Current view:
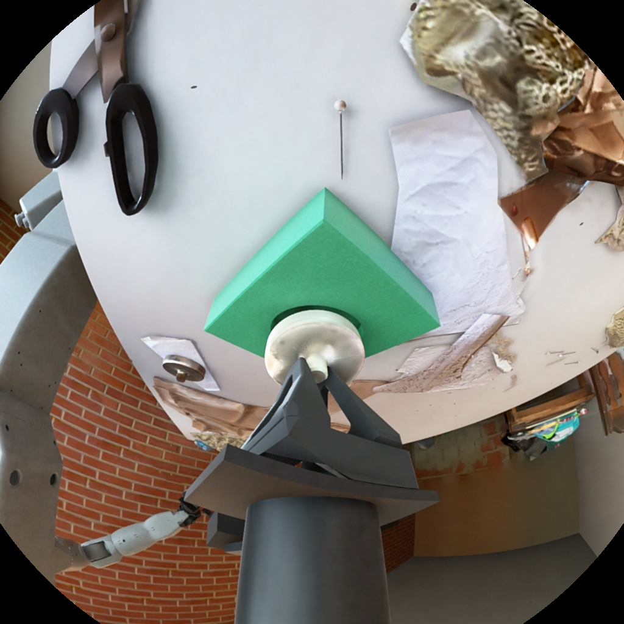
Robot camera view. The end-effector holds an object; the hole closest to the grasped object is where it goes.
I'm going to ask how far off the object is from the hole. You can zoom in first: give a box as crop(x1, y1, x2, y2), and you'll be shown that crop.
crop(210, 240, 390, 420)
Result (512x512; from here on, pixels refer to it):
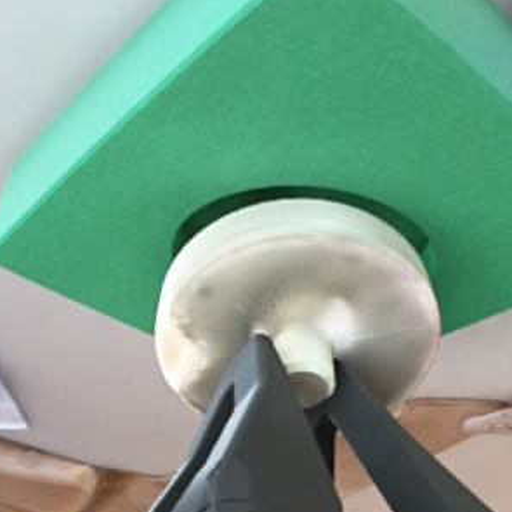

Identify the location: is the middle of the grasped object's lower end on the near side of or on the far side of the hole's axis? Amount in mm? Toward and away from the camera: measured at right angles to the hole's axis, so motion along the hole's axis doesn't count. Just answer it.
0.8 mm to the near side

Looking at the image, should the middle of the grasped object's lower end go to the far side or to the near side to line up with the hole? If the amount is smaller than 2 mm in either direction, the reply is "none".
none

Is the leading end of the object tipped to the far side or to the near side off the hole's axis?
far side

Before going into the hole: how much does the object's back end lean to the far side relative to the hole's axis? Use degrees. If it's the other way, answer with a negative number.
-23

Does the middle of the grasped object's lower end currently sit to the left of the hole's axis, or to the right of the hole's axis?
left

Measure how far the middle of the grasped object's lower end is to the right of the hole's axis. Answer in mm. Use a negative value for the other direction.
-0.7
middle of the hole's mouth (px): [302, 267]
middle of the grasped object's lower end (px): [296, 314]
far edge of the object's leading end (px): [295, 408]
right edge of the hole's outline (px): [433, 275]
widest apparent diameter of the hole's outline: 265 px
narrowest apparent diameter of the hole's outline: 141 px
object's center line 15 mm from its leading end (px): [299, 353]
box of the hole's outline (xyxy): [171, 185, 435, 328]
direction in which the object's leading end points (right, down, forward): [-0.03, -0.50, 0.86]
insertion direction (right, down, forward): [0.06, -0.80, 0.60]
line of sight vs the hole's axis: 58 deg
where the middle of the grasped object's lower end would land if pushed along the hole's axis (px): [300, 265]
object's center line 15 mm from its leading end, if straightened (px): [293, 367]
